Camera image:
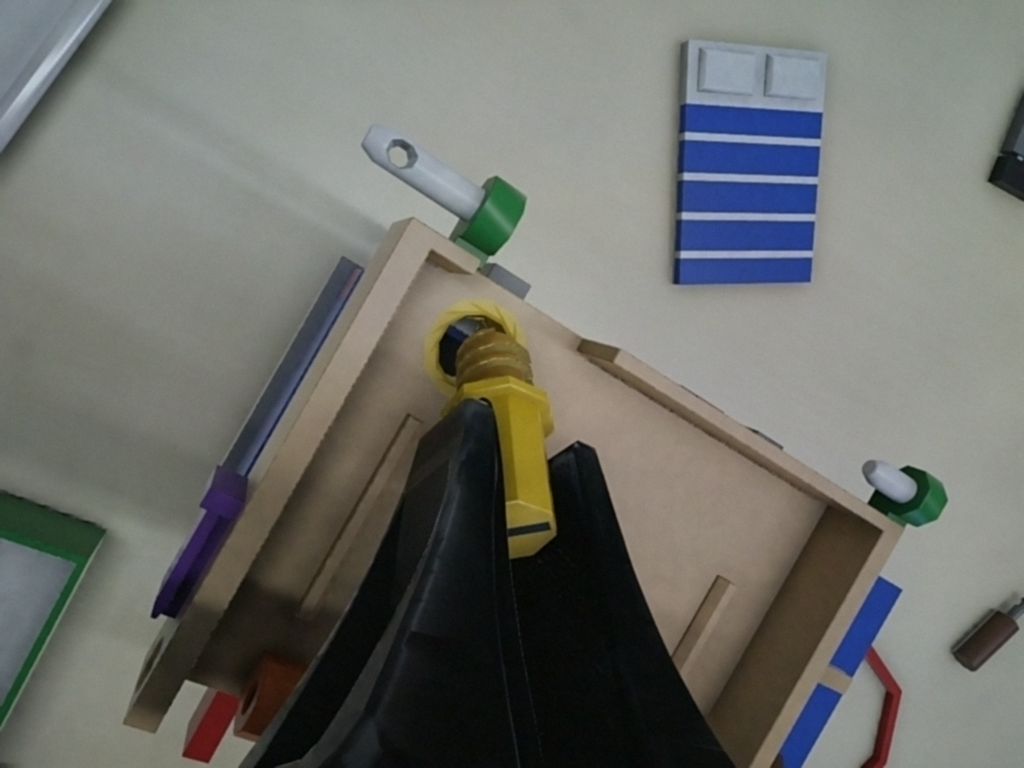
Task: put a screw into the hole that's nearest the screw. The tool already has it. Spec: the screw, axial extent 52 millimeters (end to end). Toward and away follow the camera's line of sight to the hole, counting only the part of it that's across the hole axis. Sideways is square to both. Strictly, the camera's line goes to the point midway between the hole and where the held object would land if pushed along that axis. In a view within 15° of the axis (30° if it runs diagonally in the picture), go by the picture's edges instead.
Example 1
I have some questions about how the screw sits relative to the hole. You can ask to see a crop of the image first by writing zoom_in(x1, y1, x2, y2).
zoom_in(340, 240, 580, 480)
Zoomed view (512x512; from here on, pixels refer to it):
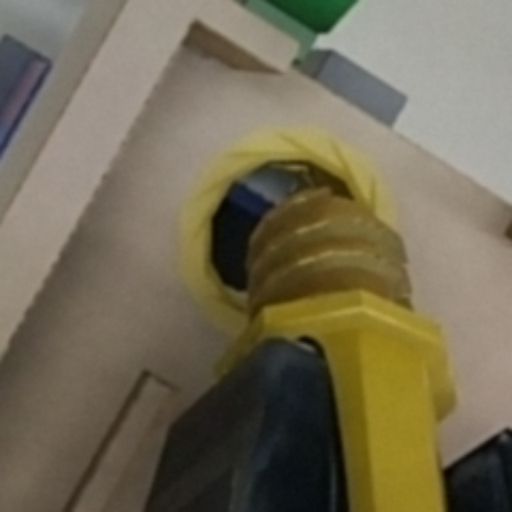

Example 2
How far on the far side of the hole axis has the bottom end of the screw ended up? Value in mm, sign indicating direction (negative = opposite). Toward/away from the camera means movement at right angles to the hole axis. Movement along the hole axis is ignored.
+0.9

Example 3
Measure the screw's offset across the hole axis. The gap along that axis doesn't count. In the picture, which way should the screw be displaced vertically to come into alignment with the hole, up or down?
Down

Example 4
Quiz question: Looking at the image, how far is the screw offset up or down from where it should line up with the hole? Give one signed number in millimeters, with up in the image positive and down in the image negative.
+1.8 mm

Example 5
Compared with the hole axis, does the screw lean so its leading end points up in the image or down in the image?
up

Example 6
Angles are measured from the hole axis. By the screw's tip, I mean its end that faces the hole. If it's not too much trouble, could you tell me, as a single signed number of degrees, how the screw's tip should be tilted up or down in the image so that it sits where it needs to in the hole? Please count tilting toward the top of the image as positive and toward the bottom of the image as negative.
-35°

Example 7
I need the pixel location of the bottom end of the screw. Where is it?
(325,241)

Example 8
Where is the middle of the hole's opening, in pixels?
(290,240)

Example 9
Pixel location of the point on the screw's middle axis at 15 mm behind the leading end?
(332,333)

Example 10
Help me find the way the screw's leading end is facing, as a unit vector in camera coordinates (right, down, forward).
[-0.07, -0.70, 0.71]

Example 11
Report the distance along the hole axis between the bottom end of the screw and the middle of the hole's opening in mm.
9.9 mm

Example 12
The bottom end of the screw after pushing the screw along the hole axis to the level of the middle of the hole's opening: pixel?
(302,230)

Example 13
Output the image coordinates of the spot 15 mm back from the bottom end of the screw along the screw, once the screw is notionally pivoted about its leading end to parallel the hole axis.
(364,259)
